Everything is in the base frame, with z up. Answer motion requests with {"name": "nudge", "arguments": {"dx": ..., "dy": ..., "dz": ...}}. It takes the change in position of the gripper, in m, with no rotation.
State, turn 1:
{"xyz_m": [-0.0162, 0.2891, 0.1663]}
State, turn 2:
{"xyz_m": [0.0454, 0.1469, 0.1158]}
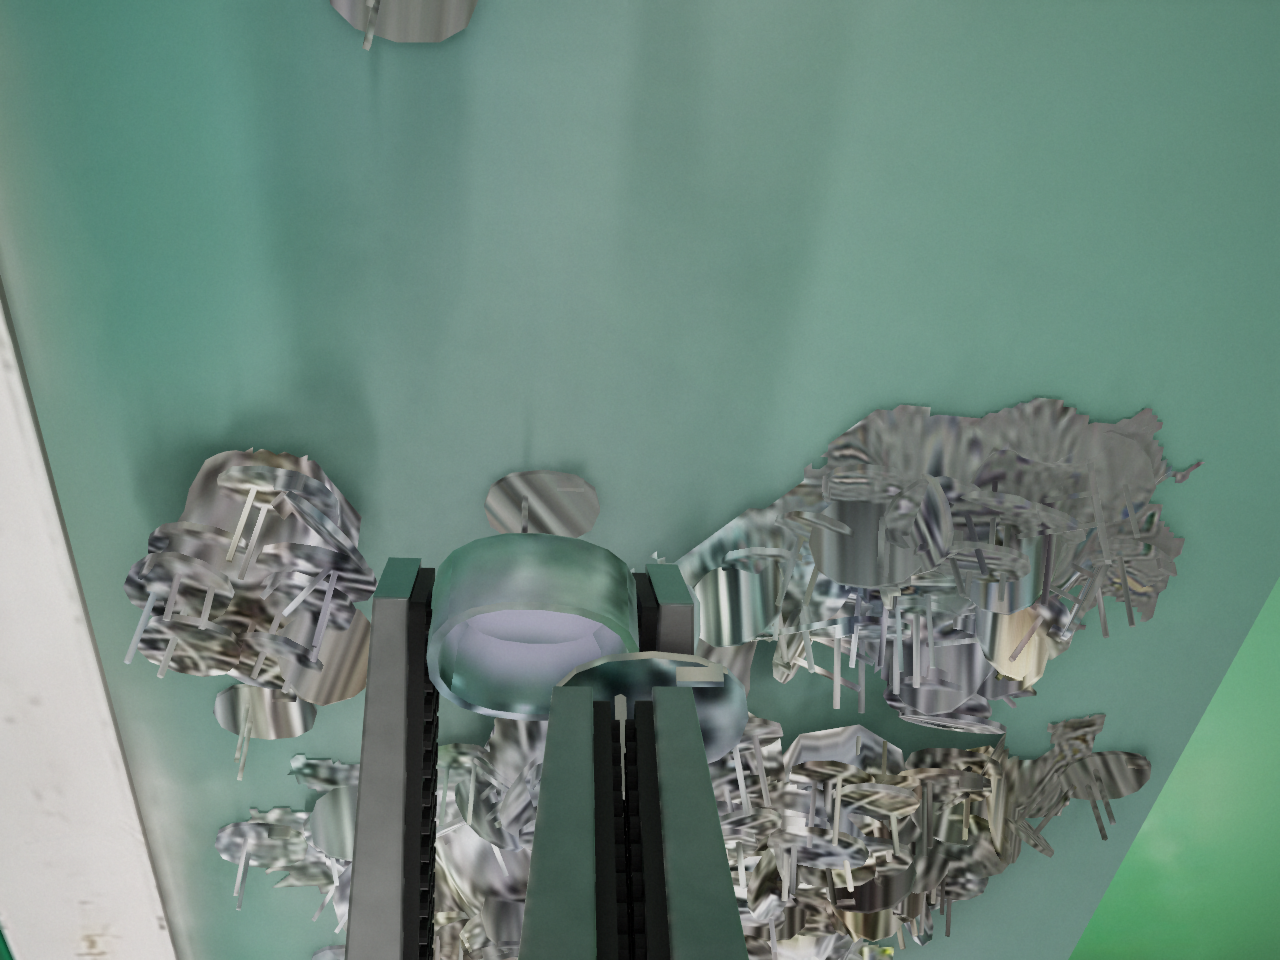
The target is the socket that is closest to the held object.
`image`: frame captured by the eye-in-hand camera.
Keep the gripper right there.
{"name": "nudge", "arguments": {"dx": 0.0000, "dy": 0.0000, "dz": 0.0000}}
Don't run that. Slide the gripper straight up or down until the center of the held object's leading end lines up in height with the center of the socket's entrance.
{"name": "nudge", "arguments": {"dx": 0.0000, "dy": 0.0000, "dz": -0.0099}}
